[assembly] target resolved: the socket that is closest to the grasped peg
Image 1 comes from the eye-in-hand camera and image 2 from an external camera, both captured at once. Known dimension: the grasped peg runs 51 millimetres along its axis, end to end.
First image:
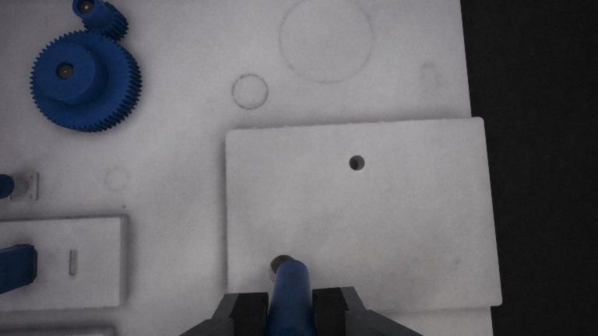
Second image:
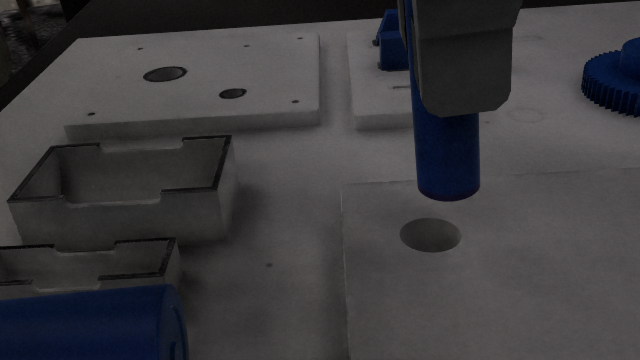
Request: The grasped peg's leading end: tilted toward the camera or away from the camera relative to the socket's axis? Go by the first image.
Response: toward

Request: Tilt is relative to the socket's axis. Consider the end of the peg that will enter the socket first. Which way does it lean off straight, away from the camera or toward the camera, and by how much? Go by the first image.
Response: Toward the camera, 4°

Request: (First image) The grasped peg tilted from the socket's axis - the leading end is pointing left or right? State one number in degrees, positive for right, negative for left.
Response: -1

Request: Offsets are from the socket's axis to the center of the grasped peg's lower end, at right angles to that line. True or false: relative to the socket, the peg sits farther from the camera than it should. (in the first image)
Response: False

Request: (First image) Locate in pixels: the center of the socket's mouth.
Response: [283, 270]

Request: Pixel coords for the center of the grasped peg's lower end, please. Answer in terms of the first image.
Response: [292, 275]

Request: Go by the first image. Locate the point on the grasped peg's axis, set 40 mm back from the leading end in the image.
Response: [290, 330]

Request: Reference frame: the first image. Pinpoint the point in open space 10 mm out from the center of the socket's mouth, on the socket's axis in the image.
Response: [282, 277]

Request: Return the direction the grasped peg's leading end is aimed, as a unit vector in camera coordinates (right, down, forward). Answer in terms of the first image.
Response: [-0.01, 0.01, 1.00]

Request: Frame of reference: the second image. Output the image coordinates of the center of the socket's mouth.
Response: [430, 234]

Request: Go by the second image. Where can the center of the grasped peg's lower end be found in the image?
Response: [448, 186]

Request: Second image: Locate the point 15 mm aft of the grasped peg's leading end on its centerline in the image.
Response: [446, 134]

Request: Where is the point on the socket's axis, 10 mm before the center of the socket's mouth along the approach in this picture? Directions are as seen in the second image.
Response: [431, 204]

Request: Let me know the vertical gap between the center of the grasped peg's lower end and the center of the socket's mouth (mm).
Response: 18.8 mm

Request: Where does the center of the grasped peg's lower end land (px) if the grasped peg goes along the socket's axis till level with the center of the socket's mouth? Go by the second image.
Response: [446, 245]

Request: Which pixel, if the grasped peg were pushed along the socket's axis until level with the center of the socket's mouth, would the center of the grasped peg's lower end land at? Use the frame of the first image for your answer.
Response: [293, 263]

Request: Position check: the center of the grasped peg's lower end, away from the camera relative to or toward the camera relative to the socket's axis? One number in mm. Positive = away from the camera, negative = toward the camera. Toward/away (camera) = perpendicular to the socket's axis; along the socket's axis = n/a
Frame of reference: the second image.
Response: -5.0

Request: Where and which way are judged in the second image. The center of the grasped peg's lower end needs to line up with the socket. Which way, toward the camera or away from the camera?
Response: away
